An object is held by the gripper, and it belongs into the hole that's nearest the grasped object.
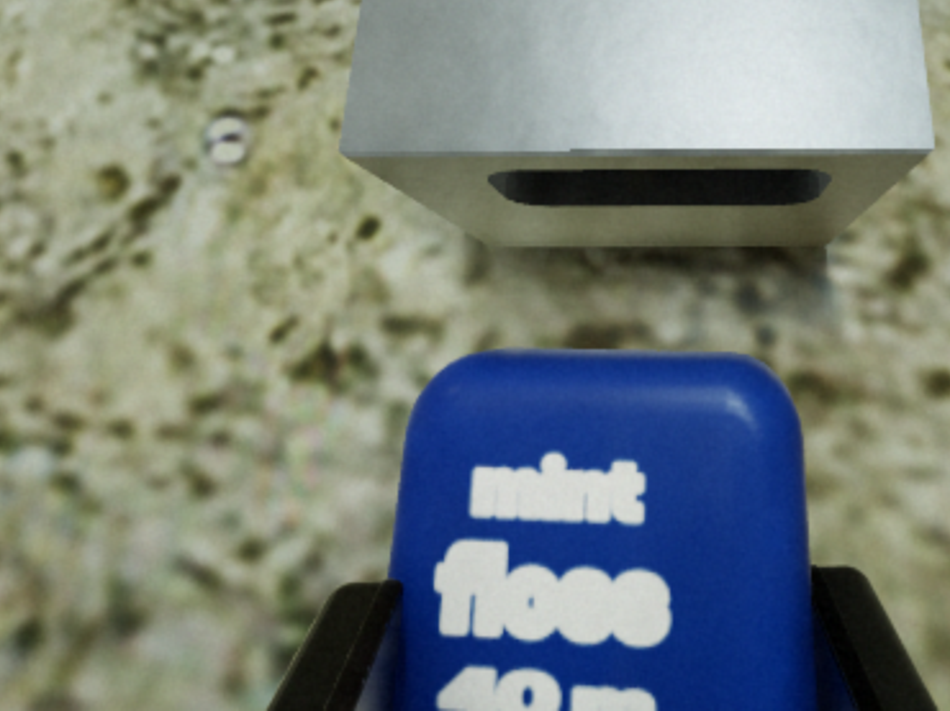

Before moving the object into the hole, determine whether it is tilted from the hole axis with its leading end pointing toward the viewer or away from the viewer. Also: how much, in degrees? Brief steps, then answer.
Leading end at (612, 351)
20 mm back along its center line: (604, 582)
If it were straight, that would be at (606, 587)
The difference has a component of 4.6 px away from the viewer
At about 2.96 px/mm, that's 4.6 / 2.96 = 1.6 mm
Its back end leans asin(1.6 / 20) = 5° that way, so its leading end points toward the viewer
So: toward, 5 degrees
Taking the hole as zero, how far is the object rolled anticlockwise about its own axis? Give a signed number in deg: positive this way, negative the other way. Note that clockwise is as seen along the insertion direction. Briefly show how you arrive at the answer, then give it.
Across its leading end, its midline runs from (459, 348) to (771, 355)
Matched to the hole, that would run from (455, 349) to (770, 354)
So it's rolled about 5° anticlockwise
So: +5
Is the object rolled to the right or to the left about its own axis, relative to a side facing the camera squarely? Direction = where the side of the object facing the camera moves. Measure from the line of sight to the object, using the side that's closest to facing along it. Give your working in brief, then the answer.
Across its leading end, its midline runs from (459, 348) to (771, 355)
Square to the camera, that would run from (451, 350) to (768, 353)
So it's rolled about 10° to the left
So: left
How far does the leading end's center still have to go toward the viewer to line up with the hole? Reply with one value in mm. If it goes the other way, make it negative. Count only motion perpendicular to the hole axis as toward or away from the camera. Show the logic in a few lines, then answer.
Leading end at (612, 351), hole at (660, 189)
Gap along the axis ≈ 20.2 mm
Pushed straight in, it lands at (617, 152)
Its miss has a component of 36.0 px toward the viewer
Scale that way ≈ 2.03 px/mm
Offset = 36.0 / 2.03 = 17.7 mm
So: -17.7
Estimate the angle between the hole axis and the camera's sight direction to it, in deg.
77 degrees
